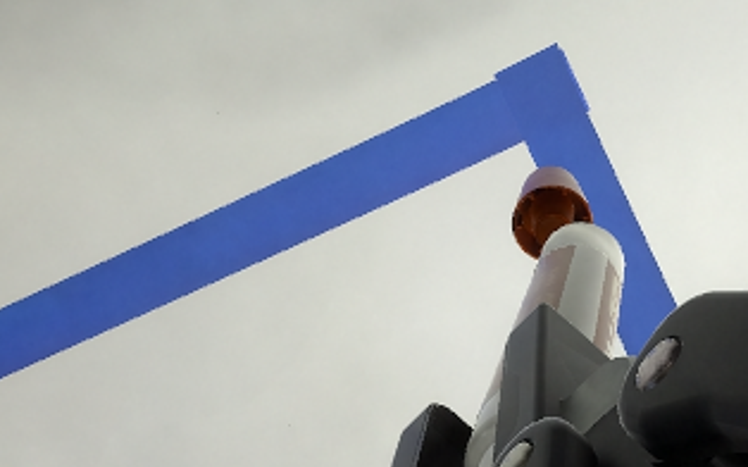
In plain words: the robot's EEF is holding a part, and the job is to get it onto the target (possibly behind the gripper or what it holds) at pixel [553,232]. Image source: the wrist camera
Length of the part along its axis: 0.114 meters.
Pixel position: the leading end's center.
[582, 262]
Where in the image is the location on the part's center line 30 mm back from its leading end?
[570, 310]
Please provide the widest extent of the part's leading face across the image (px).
84 px
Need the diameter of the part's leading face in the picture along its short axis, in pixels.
80 px
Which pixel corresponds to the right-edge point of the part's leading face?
[624, 260]
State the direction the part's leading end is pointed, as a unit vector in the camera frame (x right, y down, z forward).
[0.15, -0.12, 0.98]
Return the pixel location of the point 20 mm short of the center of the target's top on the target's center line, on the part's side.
[554, 266]
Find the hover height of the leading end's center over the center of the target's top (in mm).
17.2 mm
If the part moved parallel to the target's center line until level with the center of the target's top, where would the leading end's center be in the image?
[578, 233]
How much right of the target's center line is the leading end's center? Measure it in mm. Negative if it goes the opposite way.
5.9
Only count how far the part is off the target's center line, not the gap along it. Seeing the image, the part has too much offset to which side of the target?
The right
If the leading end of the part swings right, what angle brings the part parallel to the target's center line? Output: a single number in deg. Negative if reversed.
-6.5
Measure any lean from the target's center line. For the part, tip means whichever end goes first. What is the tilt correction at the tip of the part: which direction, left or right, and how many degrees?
Left, 6.5°
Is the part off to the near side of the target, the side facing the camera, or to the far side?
far
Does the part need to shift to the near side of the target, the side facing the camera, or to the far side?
near
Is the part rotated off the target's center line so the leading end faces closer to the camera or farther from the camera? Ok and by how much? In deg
farther, 5.9°
